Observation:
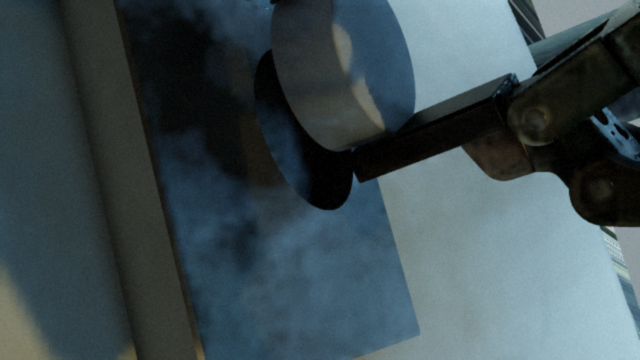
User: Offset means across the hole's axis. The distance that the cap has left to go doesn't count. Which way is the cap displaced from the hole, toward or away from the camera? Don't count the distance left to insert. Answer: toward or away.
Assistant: away
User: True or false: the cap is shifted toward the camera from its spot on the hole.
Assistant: False
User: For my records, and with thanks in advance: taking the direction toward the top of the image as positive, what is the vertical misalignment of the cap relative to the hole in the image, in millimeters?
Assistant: +11.3 mm
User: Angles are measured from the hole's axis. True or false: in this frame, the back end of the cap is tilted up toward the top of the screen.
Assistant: False
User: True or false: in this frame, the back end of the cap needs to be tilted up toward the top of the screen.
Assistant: True
